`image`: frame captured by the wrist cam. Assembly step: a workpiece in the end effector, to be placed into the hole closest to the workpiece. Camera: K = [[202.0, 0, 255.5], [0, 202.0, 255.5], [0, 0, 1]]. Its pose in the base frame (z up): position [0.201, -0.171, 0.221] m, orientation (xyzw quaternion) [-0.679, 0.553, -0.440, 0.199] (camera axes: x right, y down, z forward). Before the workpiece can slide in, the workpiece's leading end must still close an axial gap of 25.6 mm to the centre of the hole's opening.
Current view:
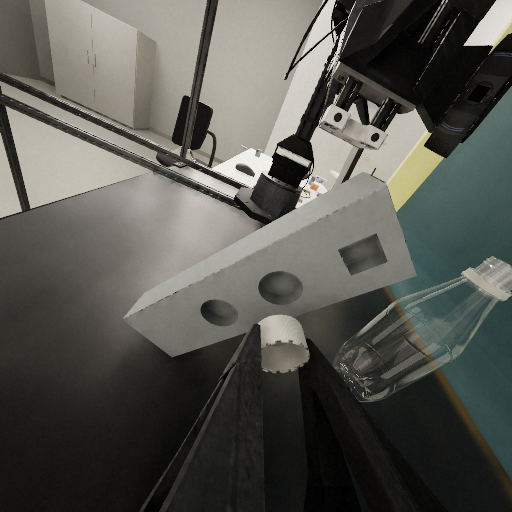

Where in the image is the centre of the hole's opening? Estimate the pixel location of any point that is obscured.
(280, 289)
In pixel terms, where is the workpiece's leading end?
(277, 330)
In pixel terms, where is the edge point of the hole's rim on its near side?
(280, 271)
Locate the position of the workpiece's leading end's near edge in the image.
(278, 313)
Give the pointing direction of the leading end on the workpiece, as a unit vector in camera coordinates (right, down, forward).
[-0.03, -0.53, 0.85]
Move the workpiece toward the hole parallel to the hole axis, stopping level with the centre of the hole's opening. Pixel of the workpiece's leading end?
(278, 300)
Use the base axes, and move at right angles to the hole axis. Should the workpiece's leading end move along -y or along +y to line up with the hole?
+y
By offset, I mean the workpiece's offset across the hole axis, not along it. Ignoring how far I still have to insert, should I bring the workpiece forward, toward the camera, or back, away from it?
I should bring it forward.
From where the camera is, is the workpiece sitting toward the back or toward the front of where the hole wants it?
back
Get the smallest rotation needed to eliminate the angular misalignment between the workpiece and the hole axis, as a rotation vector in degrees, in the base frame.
[0, -3, -8]
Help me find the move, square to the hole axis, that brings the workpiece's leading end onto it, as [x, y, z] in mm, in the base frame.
[0.5, 3.7, 10.4]
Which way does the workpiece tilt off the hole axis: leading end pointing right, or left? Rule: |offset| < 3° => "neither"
left
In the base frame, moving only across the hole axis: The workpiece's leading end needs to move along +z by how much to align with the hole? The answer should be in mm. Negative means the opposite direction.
10.4
